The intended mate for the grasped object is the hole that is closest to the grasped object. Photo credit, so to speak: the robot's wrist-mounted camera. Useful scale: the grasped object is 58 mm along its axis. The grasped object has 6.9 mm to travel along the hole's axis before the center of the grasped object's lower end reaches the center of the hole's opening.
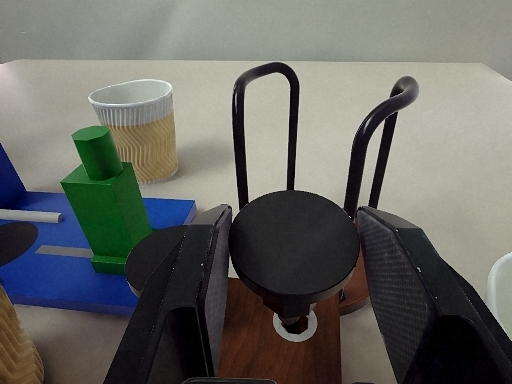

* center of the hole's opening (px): (295, 320)
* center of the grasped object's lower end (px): (288, 316)
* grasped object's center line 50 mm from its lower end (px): (292, 249)
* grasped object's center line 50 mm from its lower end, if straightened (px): (291, 230)
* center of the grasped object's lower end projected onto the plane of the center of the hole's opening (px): (288, 325)
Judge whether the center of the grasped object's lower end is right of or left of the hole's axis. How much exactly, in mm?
left, 2.9 mm
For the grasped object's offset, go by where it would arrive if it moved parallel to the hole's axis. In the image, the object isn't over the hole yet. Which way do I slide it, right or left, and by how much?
Right, 2.9 mm
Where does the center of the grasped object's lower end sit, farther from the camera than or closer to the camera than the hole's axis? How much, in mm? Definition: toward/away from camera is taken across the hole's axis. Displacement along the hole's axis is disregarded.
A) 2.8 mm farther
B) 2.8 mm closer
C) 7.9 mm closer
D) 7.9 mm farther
B
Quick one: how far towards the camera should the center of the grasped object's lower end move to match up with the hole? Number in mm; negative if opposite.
-2.8
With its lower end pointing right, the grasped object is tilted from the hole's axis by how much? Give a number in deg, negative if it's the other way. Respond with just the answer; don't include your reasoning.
-1
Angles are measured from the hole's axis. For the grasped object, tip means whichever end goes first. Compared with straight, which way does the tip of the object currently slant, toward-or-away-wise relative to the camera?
Away from the camera
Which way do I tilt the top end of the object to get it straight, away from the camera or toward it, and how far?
Away from the camera, 10 degrees
